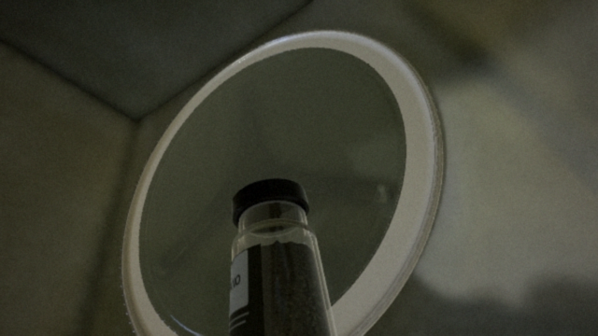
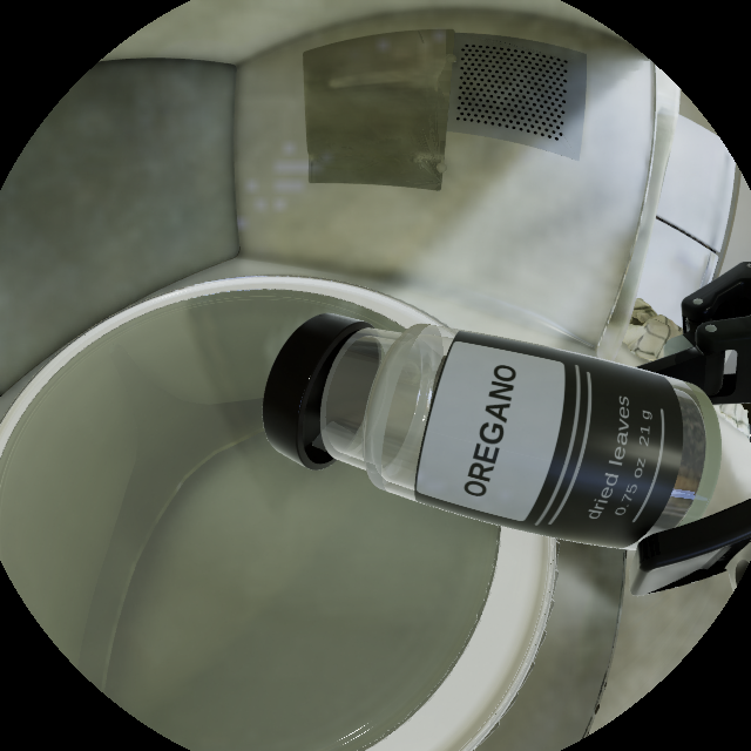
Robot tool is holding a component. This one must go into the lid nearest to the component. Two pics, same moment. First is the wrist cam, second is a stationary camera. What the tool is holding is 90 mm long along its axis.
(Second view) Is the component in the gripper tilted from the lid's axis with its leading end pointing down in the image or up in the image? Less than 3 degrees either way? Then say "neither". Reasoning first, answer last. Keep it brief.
Leading end at [361, 395]
50 mm back along its center line: [545, 441]
If it were straight, that would be at [536, 458]
The difference has a component of 18.1 px up in the image
At about 4.09 px/mm, that's 18.1 / 4.09 = 4.4 mm
Its rear end leans asin(4.4 / 50) = 5° that way, so its leading end points down in the image
=> Down
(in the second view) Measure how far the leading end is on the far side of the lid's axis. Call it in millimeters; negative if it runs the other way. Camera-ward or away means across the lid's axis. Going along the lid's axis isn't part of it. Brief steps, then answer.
The second view: leading end at [361, 395], lid at [346, 399]
The first view: leading end at [273, 220], lid at [272, 216]
Let g be the gap along the axis, d the offset away from the second view's camera, and s the offset downward in the second view
s ≈ -2.4 mm
In the second view it looks 3.3 mm out along the axis: 0.92 g + 0.4 d + 0.01 s = 3.3
In the first view it looks 0.2 mm across the axis (right is positive): 0.96 d - 0.29 s = 0.2
Solving: g = 3.8 mm, d = -0.5 mm
=> -0.5
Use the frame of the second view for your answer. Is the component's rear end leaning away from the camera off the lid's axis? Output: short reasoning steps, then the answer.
Leading end at [361, 395]
50 mm back along its center line: [545, 441]
If it were straight, that would be at [536, 458]
The difference has a component of 4.6 px toward the camera
At about 1.07 px/mm, that's 4.6 / 1.07 = 4.3 mm
Its rear end leans asin(4.3 / 50) = 5° that way, so its leading end points away from the camera
=> No
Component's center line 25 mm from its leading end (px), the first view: [276, 263]
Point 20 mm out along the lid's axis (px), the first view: [277, 249]
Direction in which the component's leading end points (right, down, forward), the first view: [-0.15, -0.71, 0.69]
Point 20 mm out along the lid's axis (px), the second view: [412, 424]
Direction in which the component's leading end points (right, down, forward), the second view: [-0.89, -0.20, 0.41]
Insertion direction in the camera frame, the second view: [-0.89, -0.30, 0.34]
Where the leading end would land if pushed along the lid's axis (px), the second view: [349, 390]
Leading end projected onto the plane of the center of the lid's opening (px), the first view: [272, 214]
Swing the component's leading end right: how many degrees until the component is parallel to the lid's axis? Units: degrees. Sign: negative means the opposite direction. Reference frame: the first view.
-3
